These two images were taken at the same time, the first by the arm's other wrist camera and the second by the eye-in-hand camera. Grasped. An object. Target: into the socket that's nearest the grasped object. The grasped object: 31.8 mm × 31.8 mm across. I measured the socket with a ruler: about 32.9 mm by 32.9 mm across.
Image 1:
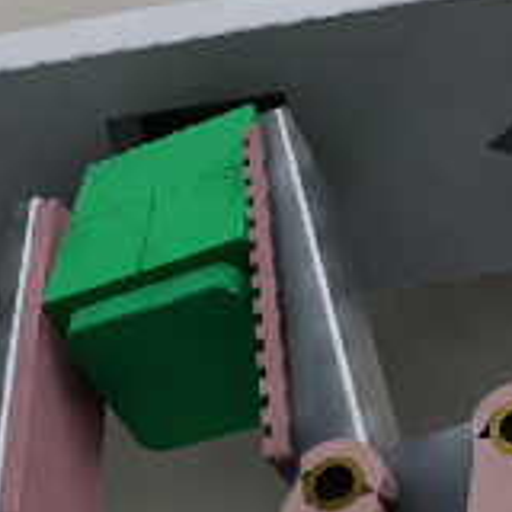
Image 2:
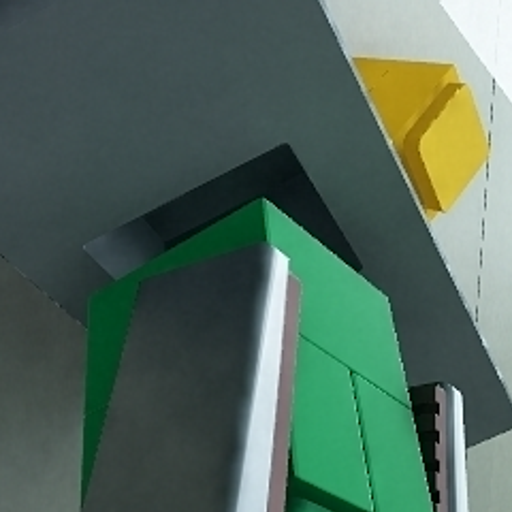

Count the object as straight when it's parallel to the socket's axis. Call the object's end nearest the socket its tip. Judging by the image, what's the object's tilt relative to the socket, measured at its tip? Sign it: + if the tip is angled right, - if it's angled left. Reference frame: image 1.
-4°
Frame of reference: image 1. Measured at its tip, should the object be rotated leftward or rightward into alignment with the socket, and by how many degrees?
Rightward, 4°
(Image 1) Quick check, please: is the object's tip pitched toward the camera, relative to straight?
Yes
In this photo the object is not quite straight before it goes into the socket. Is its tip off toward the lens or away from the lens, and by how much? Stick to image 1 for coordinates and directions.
Toward the lens, 8°
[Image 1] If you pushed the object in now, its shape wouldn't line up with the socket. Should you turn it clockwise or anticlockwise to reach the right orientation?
Turn it clockwise.
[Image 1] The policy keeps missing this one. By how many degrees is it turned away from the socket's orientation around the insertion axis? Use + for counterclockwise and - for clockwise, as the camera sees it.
14°
